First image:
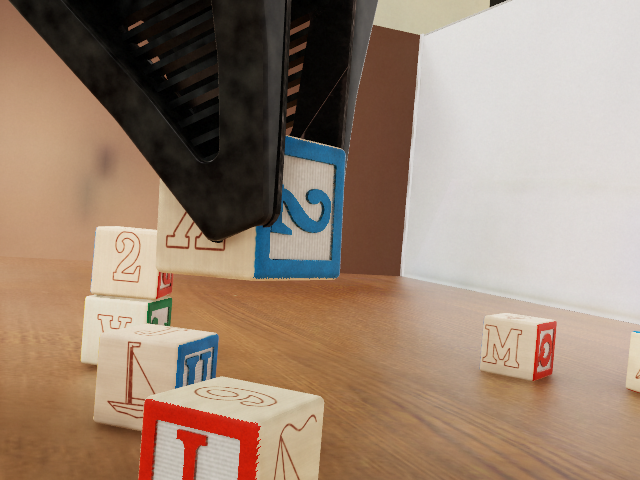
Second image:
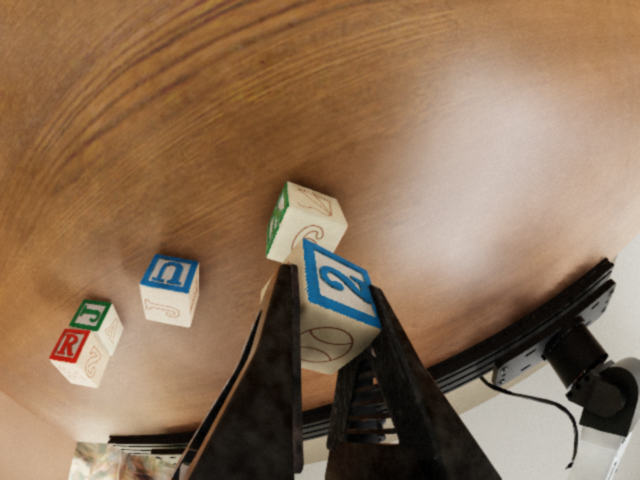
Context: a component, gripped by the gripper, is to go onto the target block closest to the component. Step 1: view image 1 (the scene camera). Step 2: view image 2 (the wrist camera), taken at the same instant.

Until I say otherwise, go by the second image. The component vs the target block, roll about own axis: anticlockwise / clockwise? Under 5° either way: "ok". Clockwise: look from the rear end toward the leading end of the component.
clockwise

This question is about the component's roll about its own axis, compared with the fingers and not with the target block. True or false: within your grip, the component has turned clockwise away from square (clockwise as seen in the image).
True

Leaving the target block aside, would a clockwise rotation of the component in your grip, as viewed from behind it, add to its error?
Yes

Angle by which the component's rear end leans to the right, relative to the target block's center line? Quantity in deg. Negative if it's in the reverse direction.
-2

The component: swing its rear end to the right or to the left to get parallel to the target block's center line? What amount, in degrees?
right, 2°

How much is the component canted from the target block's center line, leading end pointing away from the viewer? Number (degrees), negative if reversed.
-2
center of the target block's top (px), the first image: [238, 395]
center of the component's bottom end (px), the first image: [248, 276]
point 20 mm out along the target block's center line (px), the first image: [245, 307]
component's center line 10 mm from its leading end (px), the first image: [251, 231]
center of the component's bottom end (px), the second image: [313, 280]
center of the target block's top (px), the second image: [306, 242]
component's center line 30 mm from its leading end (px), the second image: [321, 345]
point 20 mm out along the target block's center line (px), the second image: [311, 269]
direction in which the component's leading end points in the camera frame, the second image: [-0.10, -0.56, 0.82]
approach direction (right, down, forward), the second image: [-0.13, -0.53, 0.84]
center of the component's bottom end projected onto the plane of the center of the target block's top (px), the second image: [306, 242]
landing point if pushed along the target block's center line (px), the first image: [239, 396]

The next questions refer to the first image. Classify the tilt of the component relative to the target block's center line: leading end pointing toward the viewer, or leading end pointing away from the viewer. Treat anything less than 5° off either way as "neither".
neither

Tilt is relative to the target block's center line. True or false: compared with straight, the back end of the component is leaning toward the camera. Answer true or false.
false
